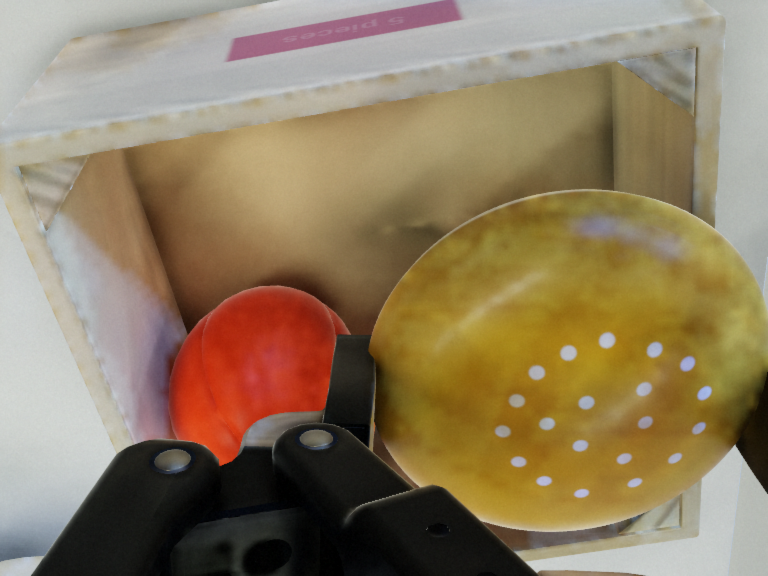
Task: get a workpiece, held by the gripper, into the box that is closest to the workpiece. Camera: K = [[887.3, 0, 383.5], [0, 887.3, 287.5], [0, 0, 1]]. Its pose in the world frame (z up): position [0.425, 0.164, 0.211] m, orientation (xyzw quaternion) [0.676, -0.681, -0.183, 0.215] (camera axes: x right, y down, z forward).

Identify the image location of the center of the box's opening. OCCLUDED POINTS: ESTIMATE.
(400, 374)

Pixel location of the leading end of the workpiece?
(560, 359)

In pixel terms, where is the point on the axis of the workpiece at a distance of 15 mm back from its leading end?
(578, 412)

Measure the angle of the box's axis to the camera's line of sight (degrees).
38

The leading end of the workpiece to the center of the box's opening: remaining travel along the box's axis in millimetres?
20.0 mm

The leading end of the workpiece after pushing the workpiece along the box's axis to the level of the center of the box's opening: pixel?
(540, 300)

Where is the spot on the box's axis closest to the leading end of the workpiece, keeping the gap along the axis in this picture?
(407, 438)

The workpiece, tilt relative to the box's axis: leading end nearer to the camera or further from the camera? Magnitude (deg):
2 degrees further

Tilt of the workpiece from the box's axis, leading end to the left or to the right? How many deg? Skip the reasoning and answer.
1 degree right

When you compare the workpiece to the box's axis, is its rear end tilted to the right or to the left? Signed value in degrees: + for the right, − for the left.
-1

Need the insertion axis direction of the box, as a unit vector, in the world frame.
[0.00, 0.00, -1.00]

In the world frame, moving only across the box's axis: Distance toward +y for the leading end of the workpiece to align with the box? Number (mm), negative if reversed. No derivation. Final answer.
28.0

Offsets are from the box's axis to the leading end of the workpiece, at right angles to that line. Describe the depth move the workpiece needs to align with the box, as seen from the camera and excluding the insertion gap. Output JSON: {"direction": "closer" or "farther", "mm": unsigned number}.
{"direction": "farther", "mm": 11.6}

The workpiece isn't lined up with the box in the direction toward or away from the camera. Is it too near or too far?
Too near

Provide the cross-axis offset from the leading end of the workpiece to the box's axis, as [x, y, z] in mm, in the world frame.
[-18.4, 28.0, 0.0]

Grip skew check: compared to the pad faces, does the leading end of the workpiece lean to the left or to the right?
Left

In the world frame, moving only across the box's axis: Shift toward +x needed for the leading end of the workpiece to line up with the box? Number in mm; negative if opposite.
-18.4
